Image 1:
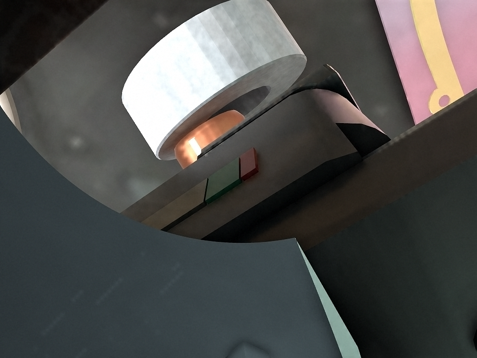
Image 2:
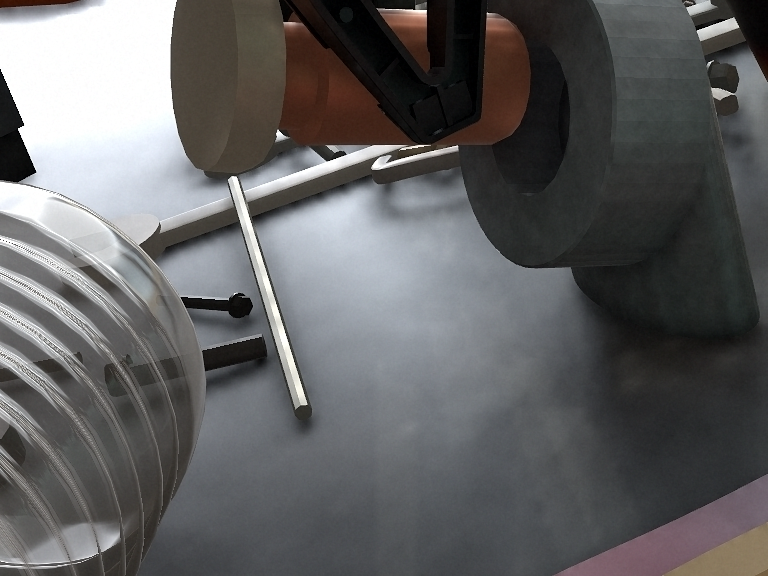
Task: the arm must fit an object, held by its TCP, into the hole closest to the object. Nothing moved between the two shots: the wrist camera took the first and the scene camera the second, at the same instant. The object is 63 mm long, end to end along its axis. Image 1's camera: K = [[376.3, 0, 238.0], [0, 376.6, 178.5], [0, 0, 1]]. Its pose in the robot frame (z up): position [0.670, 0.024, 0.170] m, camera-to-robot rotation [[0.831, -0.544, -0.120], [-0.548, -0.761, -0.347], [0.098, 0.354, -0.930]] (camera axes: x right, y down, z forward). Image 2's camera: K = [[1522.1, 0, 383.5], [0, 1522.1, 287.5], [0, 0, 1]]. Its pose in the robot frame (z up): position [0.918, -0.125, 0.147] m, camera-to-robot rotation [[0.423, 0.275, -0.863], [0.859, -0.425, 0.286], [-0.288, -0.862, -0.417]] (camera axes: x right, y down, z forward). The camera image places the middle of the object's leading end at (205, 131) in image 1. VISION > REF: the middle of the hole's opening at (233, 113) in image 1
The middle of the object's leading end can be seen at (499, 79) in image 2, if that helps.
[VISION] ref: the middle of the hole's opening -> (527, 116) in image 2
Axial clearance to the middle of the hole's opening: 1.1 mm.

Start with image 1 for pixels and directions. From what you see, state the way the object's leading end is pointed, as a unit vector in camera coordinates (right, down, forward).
[-0.54, -0.84, 0.05]
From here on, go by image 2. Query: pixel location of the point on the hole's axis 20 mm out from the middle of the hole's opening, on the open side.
(436, 115)
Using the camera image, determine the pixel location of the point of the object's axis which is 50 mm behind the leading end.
(264, 75)
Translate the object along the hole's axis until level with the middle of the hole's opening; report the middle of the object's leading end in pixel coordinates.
(504, 79)
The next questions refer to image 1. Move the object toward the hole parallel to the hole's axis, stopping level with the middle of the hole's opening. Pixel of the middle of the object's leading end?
(204, 128)
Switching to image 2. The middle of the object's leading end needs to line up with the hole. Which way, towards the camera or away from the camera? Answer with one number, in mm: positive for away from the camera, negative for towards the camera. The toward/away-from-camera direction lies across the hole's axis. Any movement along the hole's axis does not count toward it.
-9
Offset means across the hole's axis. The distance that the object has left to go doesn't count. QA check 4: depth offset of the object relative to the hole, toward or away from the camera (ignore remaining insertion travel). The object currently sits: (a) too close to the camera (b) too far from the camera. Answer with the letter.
b
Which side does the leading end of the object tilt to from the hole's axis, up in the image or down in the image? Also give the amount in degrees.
Up, 0.5°
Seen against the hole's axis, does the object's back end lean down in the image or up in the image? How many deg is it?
Down, 0.5°
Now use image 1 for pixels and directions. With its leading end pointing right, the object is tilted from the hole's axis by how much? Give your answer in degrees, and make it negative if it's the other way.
0.3
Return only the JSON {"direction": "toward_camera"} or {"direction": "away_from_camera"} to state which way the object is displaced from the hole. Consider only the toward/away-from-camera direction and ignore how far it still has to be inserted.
{"direction": "toward_camera"}
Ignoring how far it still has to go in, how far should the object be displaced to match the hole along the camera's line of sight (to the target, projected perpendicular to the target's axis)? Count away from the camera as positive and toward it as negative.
+5 mm
